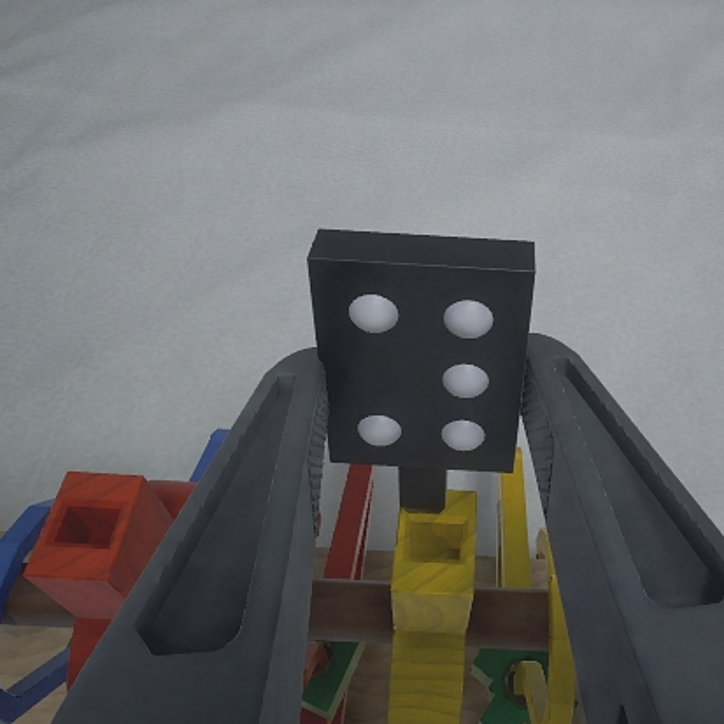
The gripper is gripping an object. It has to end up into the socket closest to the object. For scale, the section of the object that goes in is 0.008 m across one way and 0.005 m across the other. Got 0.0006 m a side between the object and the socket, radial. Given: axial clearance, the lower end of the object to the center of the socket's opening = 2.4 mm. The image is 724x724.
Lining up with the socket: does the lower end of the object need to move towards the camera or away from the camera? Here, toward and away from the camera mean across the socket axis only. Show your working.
Leading end at (423, 506), socket at (436, 538)
Gap along the axis ≈ 2.4 mm
Pushed straight in, it lands at (423, 511)
Its miss has a component of 27.2 px away from the camera
Scale that way ≈ 5.7 px/mm
Offset = 27.2 / 5.7 = 4.8 mm
So: Towards
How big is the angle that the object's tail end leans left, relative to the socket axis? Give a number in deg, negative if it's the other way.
1
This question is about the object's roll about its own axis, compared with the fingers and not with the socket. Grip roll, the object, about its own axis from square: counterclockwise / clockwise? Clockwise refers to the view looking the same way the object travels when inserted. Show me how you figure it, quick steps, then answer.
Across its leading end, its midline runs from (403, 505) to (443, 507)
Square in the fingers, that would run from (403, 507) to (443, 504)
So it's rolled about 9° clockwise
So: Clockwise
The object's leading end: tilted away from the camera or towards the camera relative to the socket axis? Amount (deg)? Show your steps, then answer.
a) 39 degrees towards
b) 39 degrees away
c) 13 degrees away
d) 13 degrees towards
If it were straight, the object would be seen about 21° from end-on
It's seen about 34° from end-on
Its tail end leans 34 - 21 = 13° away from the camera, so its leading end points towards the camera
So: d
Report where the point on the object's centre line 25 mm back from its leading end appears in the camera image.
(423, 410)
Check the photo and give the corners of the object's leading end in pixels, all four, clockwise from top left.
(405, 495), (444, 497), (442, 517), (402, 515)
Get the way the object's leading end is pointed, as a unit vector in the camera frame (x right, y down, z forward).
[-0.05, 0.82, 0.57]
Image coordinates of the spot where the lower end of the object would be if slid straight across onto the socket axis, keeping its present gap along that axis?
(436, 533)
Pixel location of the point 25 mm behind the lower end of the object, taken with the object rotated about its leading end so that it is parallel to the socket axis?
(424, 443)
